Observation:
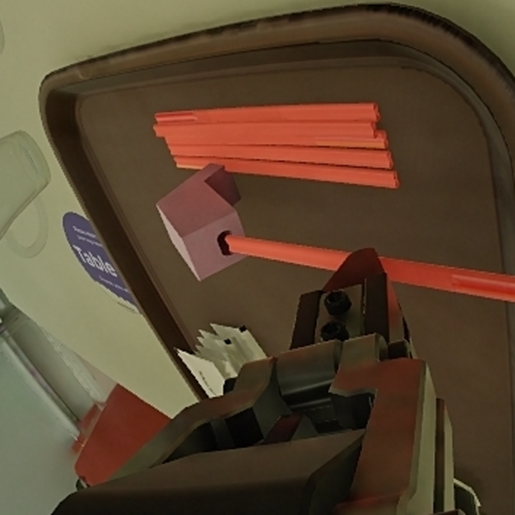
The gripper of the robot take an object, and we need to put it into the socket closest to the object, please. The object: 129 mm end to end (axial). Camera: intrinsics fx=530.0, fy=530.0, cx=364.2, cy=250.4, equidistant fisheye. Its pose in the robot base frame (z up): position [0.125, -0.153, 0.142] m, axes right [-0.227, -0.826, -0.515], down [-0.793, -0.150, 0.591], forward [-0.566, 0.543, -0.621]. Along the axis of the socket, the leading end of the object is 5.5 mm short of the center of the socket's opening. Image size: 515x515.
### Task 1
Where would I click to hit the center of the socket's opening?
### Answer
(227, 243)
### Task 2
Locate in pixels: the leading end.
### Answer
(230, 243)
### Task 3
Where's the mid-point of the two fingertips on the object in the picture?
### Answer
(365, 253)
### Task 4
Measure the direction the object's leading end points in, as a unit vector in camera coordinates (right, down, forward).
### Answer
[-0.74, -0.10, 0.66]
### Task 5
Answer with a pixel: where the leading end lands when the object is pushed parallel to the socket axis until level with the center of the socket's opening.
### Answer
(225, 238)
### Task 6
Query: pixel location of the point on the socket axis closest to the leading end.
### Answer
(232, 248)
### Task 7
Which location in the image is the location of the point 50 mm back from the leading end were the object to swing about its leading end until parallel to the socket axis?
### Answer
(289, 304)
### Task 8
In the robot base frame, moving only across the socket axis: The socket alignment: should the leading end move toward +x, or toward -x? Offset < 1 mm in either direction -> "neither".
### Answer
-x
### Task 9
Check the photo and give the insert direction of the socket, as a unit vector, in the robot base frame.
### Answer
[0.00, 0.92, -0.40]
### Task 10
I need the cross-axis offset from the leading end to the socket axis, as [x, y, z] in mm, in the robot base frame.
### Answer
[-2.4, 0.0, 0.0]
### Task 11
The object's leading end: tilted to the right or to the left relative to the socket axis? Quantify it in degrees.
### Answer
Left, 15.7°
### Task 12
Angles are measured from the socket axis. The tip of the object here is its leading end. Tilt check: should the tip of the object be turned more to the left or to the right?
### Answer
right
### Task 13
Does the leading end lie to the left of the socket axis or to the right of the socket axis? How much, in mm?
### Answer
Left, 1 mm
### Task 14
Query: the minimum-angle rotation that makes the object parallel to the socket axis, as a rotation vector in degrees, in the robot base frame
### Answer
[-18, -3, -7]
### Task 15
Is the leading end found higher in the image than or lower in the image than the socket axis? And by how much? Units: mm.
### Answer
Higher, 2 mm
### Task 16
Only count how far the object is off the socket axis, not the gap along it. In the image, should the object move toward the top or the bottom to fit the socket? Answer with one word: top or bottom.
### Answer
bottom
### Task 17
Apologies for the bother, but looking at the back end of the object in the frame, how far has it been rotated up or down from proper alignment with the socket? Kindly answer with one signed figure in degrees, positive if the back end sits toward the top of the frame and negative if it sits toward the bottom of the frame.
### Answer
+11.8°
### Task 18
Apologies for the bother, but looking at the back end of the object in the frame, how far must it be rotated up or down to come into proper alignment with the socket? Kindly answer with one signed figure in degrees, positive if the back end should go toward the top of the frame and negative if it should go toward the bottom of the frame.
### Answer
-11.8°
